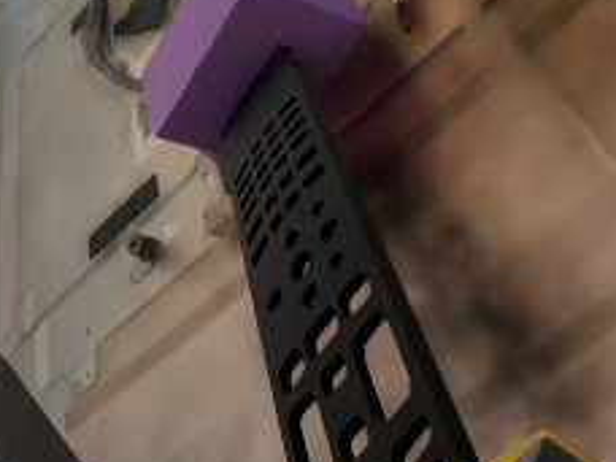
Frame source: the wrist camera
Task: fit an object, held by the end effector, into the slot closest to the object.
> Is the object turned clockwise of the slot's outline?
Yes.

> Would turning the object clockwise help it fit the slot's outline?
No.

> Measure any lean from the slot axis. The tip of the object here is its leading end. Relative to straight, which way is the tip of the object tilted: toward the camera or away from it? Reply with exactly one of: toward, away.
away

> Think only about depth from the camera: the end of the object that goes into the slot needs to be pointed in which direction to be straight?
Toward the camera

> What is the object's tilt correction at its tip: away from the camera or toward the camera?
The tip needs 14° toward the camera.
